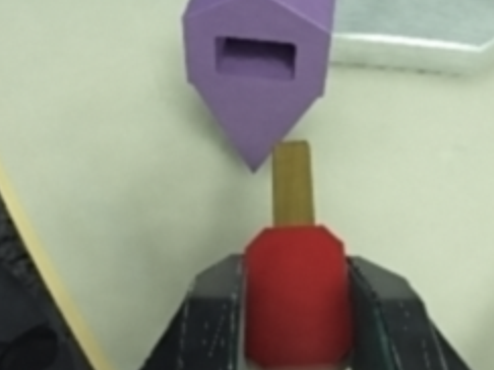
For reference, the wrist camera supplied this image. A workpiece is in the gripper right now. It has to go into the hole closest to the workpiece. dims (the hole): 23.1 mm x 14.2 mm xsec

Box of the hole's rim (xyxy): [214, 35, 296, 81]
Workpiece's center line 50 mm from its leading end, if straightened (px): [263, 332]

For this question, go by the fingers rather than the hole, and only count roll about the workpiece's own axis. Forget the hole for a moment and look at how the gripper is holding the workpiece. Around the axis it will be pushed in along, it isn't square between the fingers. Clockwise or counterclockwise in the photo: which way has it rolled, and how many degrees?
counterclockwise, 6 degrees

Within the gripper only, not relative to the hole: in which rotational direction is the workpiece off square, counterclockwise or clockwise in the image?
Counterclockwise
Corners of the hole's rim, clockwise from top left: [214, 35], [296, 43], [293, 81], [215, 73]
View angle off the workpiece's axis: 44°
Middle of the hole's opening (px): [254, 58]
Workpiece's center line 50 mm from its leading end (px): [298, 327]

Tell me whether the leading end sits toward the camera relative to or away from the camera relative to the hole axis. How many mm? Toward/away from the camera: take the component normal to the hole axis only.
Toward, 4.3 mm

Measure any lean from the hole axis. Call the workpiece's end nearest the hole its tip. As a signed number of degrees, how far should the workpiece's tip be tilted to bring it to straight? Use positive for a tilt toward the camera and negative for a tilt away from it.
+4°
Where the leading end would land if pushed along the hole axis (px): [304, 56]
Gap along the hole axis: 33.5 mm

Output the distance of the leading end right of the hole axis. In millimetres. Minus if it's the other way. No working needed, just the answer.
13.6

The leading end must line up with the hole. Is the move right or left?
Left
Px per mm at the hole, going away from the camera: 2.7
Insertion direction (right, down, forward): [0.10, -0.80, 0.60]

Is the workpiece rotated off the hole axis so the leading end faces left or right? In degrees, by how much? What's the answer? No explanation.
Left, 7°

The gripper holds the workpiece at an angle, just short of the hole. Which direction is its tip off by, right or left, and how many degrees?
Left, 7 degrees

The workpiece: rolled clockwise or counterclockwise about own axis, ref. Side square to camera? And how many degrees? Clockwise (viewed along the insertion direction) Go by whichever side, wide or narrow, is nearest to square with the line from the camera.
Counterclockwise, 1°
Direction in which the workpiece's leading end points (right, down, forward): [-0.04, -0.77, 0.64]
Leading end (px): [291, 142]
